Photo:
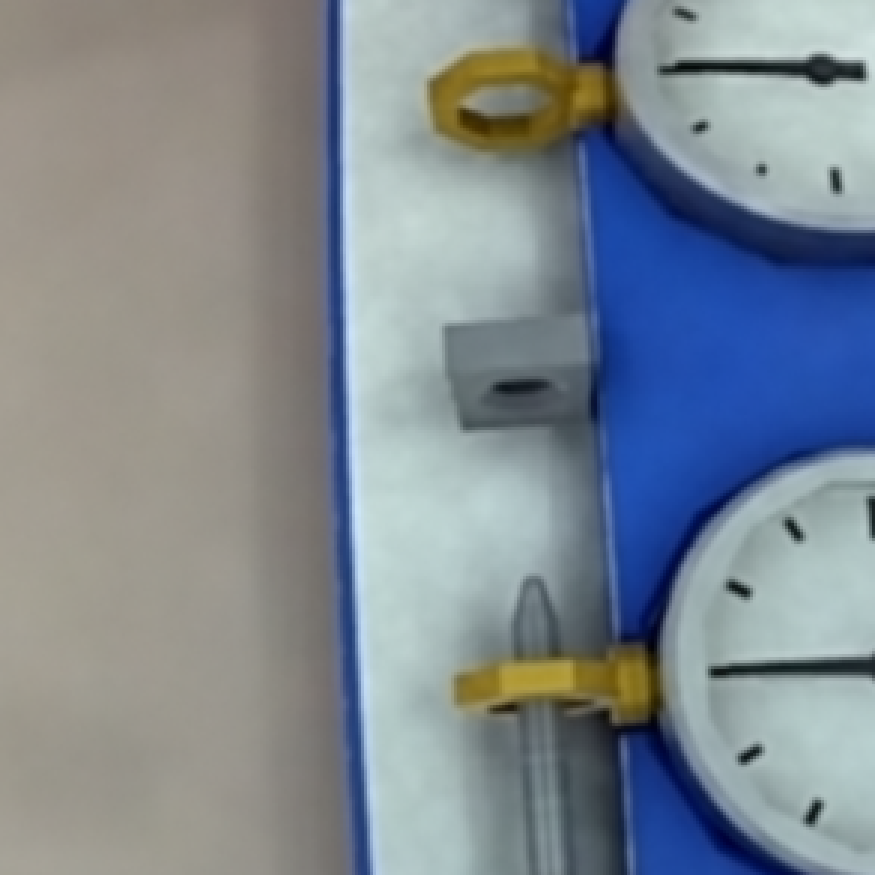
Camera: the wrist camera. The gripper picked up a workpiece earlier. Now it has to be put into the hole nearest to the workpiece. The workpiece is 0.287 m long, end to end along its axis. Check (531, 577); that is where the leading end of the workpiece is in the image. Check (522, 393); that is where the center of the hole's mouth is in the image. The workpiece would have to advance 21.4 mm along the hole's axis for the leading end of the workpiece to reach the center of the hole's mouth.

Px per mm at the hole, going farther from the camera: 3.0
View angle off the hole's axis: 70°
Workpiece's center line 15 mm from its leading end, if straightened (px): (539, 718)
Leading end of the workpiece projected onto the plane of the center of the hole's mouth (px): (521, 386)
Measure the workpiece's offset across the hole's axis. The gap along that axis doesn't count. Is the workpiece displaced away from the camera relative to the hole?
No
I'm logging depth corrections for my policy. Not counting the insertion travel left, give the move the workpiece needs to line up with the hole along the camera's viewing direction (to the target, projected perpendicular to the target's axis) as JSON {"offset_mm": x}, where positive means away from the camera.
{"offset_mm": 2.6}
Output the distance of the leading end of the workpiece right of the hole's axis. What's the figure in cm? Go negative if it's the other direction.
0.00
